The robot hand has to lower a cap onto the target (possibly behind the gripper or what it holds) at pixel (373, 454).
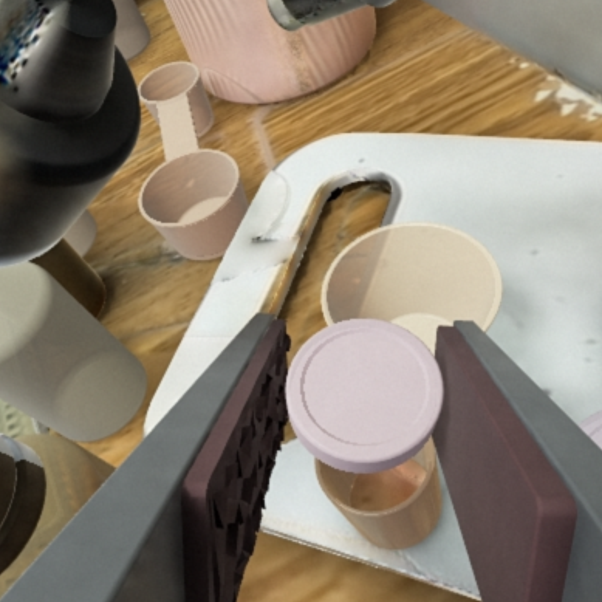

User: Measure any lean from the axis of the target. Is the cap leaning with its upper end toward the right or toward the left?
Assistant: Its upper end is leaning toward the right.
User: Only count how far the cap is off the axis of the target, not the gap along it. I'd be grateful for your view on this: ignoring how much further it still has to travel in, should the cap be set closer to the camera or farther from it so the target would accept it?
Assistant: closer
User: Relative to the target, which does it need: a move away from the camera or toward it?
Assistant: toward
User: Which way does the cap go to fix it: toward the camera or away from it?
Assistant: Toward the camera, 3.6 mm.
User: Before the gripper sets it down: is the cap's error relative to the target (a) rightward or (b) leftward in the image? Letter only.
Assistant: a
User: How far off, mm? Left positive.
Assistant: -1.8 mm
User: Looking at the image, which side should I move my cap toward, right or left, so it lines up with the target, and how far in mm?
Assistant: Left, 1.8 mm
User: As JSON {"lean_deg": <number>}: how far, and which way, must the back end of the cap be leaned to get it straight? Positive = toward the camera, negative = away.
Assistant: {"lean_deg": -6}
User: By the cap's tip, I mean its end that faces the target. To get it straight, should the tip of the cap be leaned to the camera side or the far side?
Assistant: Lean it 6° to the camera side.
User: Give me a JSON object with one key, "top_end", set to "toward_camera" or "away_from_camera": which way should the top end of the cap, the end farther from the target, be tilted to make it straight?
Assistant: {"top_end": "away_from_camera"}
